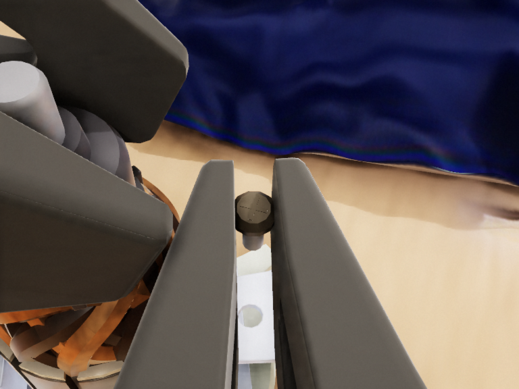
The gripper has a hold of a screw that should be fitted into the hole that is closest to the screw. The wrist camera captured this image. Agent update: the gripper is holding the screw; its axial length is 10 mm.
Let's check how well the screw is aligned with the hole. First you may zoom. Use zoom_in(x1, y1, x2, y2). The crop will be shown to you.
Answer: zoom_in(140, 149, 380, 389)
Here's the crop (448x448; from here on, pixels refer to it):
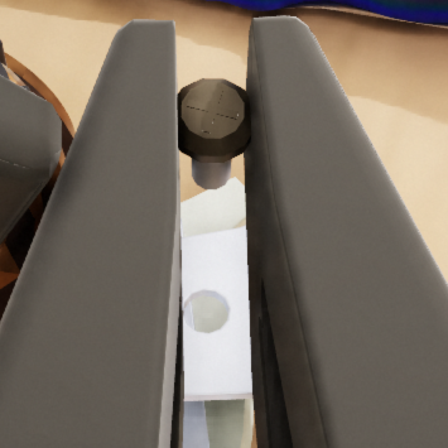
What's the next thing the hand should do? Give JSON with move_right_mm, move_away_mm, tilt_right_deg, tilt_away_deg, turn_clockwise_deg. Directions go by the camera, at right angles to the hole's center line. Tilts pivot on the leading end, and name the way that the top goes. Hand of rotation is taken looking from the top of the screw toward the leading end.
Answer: {"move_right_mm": 0.3, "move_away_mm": 1.7, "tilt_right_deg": 1, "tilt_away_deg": 7, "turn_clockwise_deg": 0}
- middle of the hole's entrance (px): (205, 311)
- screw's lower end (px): (210, 174)
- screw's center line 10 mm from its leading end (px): (212, 109)
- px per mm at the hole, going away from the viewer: 10.2
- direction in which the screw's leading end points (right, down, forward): [-0.02, 0.48, 0.88]
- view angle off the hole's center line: 23°
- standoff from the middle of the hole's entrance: 27.3 mm
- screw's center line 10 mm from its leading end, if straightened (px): (216, 92)
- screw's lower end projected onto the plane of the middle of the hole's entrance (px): (201, 328)
